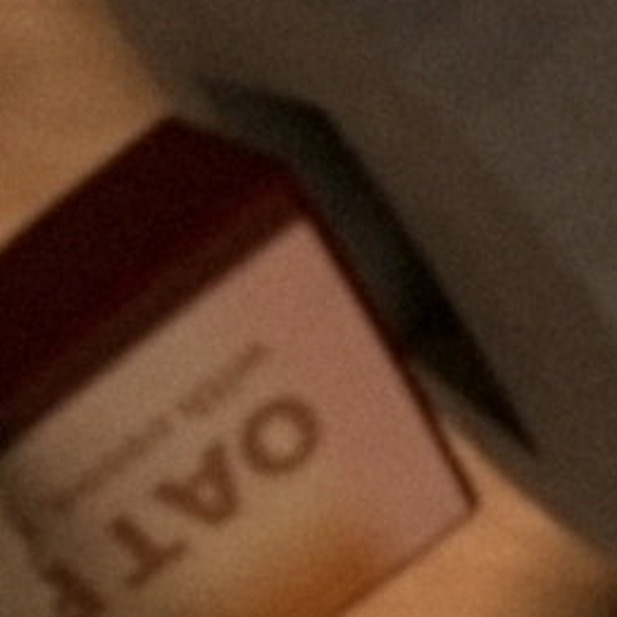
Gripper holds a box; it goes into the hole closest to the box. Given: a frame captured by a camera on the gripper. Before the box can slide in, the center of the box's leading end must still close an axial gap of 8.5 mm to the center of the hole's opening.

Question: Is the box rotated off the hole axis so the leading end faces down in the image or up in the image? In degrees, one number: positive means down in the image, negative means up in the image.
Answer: 4

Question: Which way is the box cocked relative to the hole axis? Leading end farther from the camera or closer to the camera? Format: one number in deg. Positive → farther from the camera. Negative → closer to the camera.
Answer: 1

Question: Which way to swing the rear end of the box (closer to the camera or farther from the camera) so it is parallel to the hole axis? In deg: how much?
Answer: Farther, 1 deg
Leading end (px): (332, 299)
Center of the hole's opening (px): (370, 258)
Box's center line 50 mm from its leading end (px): (53, 515)
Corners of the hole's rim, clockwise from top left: (186, 73), (321, 104), (545, 465), (395, 349)
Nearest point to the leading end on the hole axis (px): (327, 296)
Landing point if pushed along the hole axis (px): (376, 260)
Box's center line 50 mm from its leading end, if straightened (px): (70, 533)
